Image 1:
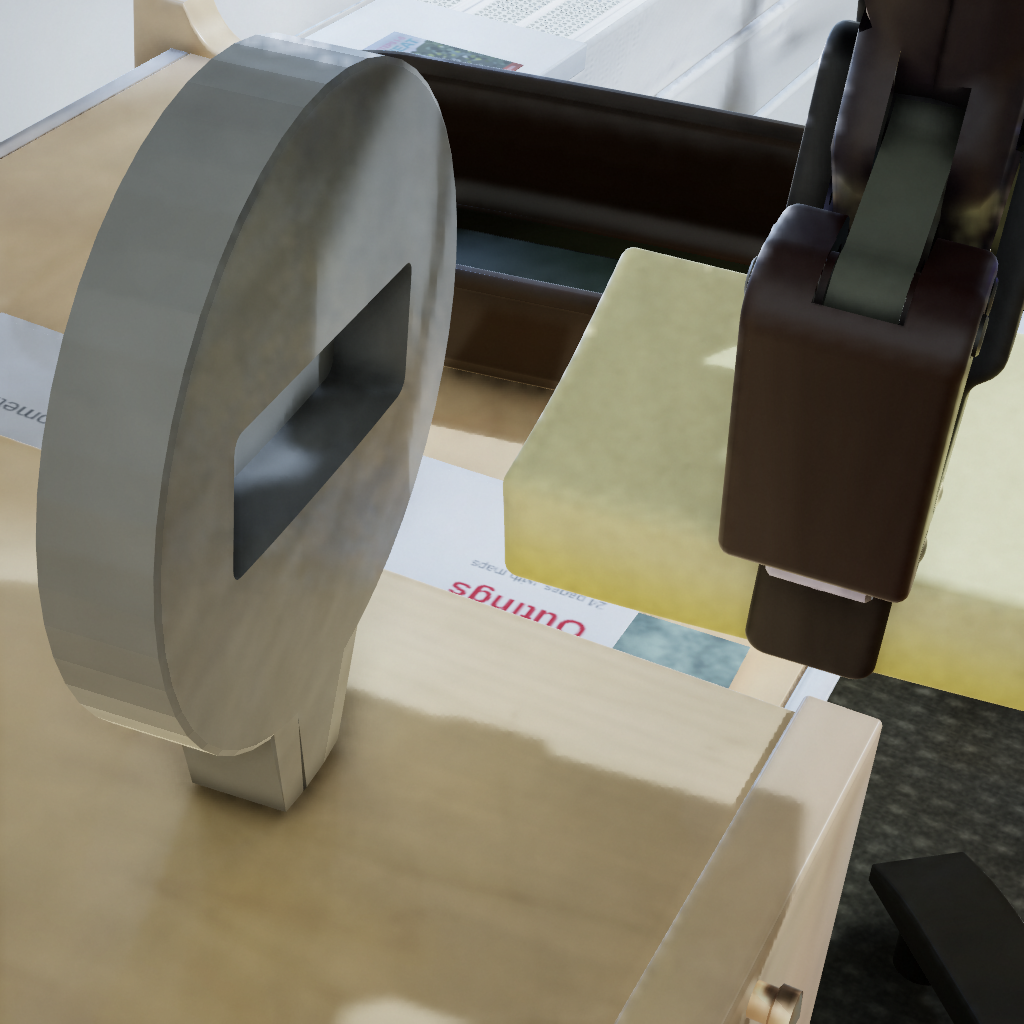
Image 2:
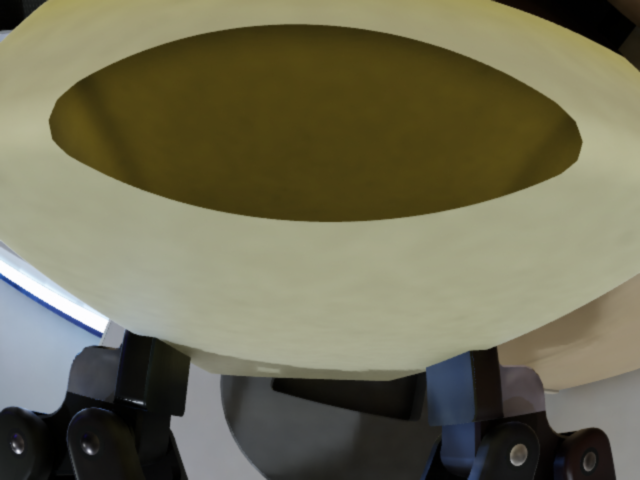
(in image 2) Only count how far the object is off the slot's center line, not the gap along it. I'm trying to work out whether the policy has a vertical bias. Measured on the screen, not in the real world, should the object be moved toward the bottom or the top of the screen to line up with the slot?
Bottom
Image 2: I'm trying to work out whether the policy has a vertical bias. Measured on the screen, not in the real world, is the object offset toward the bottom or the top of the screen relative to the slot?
Top
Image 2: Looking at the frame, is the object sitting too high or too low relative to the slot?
Too high
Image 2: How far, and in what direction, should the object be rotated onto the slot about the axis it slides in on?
13 degrees clockwise
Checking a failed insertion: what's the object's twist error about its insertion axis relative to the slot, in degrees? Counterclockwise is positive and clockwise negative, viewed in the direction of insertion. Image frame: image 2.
13°
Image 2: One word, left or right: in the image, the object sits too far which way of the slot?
left
